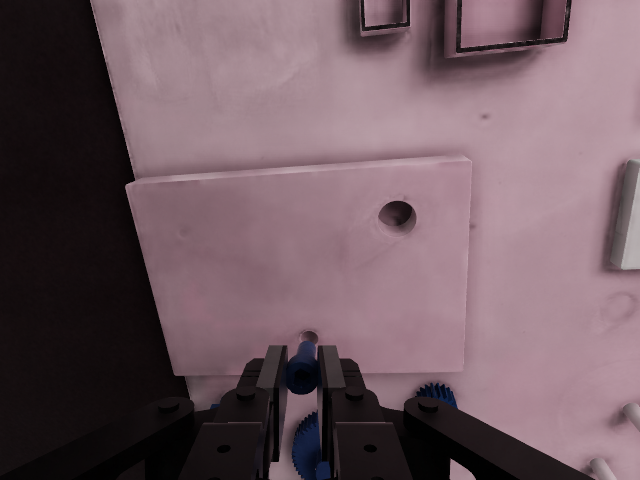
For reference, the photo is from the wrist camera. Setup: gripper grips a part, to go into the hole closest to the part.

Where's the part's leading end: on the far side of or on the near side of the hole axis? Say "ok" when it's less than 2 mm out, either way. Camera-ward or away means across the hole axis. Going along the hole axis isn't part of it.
Near side
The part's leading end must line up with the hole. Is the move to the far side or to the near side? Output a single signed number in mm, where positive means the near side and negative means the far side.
-13.7
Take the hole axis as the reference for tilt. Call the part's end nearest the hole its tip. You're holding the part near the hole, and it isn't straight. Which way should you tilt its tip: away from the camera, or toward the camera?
toward
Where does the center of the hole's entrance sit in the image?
(309, 338)
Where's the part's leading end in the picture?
(307, 349)
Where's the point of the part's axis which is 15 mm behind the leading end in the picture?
(304, 364)
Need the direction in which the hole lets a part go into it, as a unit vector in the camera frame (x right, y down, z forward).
[0.09, -0.35, 0.93]
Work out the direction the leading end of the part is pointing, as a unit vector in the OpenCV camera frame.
[0.05, -0.12, 0.99]
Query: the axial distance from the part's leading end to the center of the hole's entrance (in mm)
27.1 mm
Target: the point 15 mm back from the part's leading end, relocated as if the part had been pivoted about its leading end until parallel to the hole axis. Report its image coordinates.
(302, 373)
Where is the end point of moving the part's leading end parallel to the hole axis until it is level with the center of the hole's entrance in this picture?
(313, 315)
